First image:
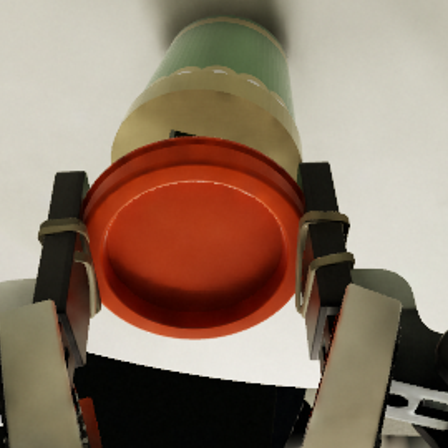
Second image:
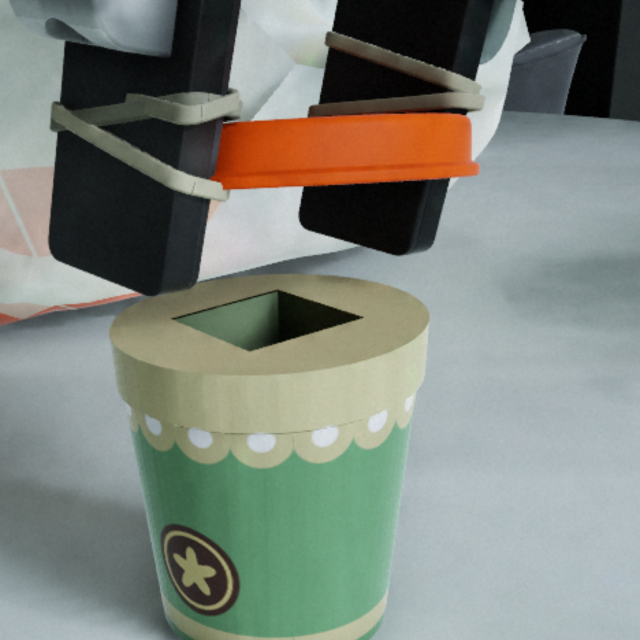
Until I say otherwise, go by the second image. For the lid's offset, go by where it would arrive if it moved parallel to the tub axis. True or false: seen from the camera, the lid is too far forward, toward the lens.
True

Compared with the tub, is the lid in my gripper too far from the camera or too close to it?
It's too close to the camera.

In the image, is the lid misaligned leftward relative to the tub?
No

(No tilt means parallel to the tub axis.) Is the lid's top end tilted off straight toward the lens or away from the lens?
Away from the lens, 11 degrees.

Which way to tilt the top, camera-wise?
Toward the camera.

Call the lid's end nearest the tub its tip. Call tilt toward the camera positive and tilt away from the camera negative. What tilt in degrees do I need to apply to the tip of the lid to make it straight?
-11°
